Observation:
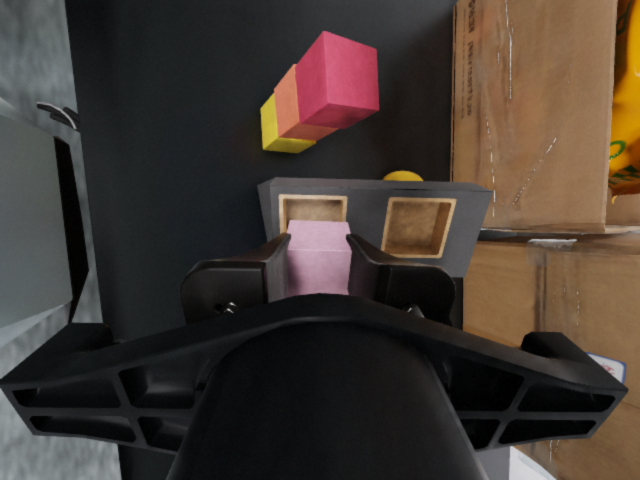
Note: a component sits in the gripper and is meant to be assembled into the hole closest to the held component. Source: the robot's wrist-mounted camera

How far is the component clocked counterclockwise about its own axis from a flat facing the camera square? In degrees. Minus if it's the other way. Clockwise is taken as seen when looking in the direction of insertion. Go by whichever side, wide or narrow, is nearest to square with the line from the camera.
-3

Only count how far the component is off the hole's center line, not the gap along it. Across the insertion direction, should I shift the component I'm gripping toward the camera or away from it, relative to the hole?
I should shift it toward the camera.

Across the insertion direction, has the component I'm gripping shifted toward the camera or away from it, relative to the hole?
It has shifted away from the camera.

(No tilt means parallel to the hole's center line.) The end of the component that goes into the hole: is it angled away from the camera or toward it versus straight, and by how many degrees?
Toward the camera, 4°

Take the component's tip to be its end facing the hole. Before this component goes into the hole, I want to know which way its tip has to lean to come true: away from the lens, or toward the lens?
Away from the lens
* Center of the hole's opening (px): [312, 227]
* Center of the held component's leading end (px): [317, 245]
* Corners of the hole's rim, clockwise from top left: [282, 198], [343, 199], [339, 253], [284, 251]
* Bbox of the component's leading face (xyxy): [288, 219, 348, 269]
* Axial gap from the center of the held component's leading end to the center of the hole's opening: 15.1 mm
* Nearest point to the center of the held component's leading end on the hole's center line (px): [311, 236]
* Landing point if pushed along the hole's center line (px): [317, 235]
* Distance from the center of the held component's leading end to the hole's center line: 7.2 mm
